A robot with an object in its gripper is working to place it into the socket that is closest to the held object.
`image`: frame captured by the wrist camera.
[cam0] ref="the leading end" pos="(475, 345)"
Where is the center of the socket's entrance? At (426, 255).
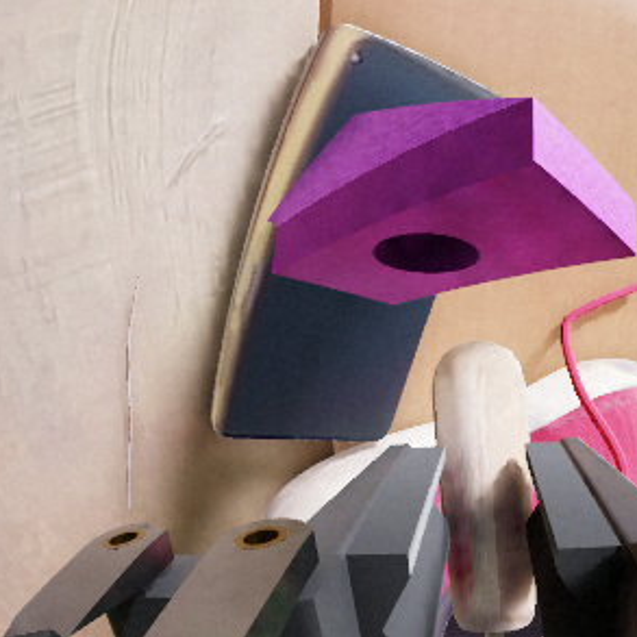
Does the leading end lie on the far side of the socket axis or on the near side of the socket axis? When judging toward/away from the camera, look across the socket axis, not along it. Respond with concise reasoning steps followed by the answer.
Leading end at (475, 345), socket at (426, 255)
Gap along the axis ≈ 24.7 mm
Pushed straight in, it lands at (478, 252)
Its miss has a component of 4.8 px to the near side
Scale that way ≈ 1.46 px/mm
Offset = 4.8 / 1.46 = 3.3 mm
=> near side

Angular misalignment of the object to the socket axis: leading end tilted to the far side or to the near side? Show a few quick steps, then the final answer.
If it were straight, the object would be seen about 78° from end-on
It's seen about 73° from end-on
Its tail end leans 78 - 73 = 5° to the near side, so its leading end points to the far side
=> far side

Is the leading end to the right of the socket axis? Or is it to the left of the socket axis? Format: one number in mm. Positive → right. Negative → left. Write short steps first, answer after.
Leading end at (475, 345), socket at (426, 255)
Gap along the axis ≈ 24.7 mm
Pushed straight in, it lands at (478, 252)
Its miss has a component of 52.3 px right
Scale that way ≈ 3.94 px/mm
Offset = 52.3 / 3.94 = 13.3 mm
=> 13.3

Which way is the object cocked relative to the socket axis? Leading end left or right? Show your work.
Leading end at (475, 345)
50 mm back along its center line: (490, 551)
If it were straight, that would be at (468, 549)
The difference has a component of 20.9 px right
At about 4.13 px/mm, that's 20.9 / 4.13 = 5.1 mm
Its tail end leans asin(5.1 / 50) = 6° that way, so its leading end points left
=> left
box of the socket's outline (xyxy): [372, 233, 480, 273]
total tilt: 7 degrees
